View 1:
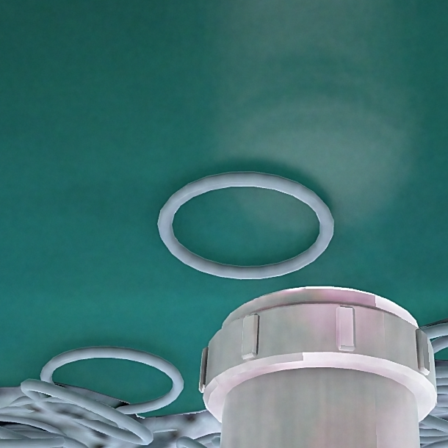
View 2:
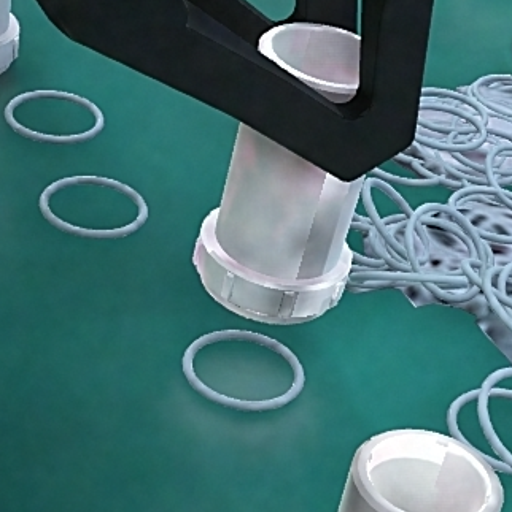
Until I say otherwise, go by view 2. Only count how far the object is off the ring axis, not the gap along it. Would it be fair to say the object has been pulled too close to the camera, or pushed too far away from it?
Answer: pushed
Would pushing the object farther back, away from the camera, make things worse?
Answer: Yes
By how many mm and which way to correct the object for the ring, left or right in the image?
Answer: 0.9 mm left
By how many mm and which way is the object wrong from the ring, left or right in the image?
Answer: 0.9 mm right
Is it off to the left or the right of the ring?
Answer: right
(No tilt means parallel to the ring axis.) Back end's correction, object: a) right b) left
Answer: b
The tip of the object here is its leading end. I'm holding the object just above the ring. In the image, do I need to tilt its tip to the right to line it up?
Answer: Yes
